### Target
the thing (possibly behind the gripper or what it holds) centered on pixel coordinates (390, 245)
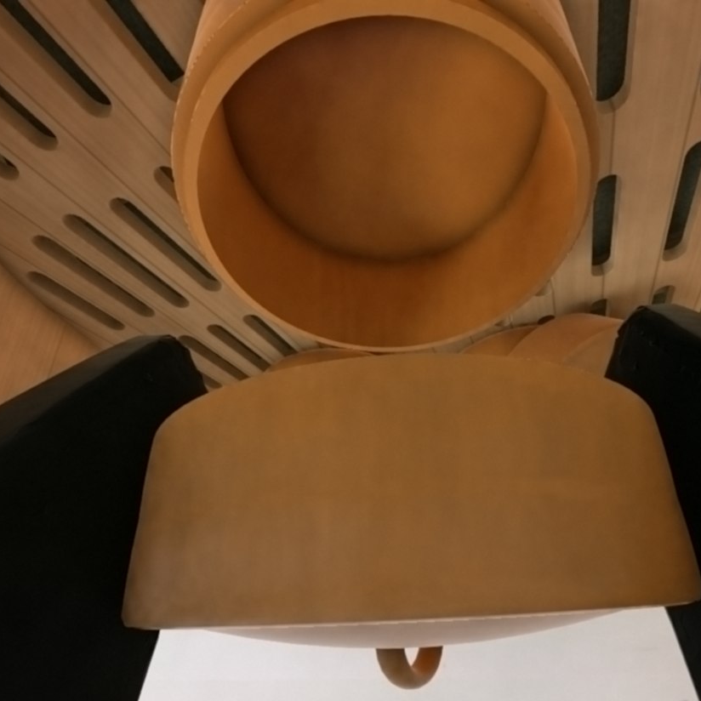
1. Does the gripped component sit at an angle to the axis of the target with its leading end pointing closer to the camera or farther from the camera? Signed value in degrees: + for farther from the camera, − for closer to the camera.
-2
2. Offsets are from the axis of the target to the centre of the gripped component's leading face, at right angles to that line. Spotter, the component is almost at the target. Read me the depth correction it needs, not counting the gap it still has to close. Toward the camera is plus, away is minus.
+7.4 mm
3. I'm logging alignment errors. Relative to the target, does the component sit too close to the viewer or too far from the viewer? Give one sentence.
It sits too far from the viewer.
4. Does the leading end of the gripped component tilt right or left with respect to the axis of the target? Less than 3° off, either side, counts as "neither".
neither
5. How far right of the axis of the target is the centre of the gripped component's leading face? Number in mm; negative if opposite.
0.9
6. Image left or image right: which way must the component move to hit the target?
Image left
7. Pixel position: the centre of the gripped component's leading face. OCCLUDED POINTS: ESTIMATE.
(405, 472)
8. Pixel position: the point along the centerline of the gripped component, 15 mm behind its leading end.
(410, 586)
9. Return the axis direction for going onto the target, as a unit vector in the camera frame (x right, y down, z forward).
[-0.04, -0.92, 0.39]
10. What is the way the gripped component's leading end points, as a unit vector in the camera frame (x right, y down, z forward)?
[-0.04, -0.93, 0.36]
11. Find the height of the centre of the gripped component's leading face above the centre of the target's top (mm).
34.8
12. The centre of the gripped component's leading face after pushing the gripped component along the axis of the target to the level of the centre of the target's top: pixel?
(397, 279)
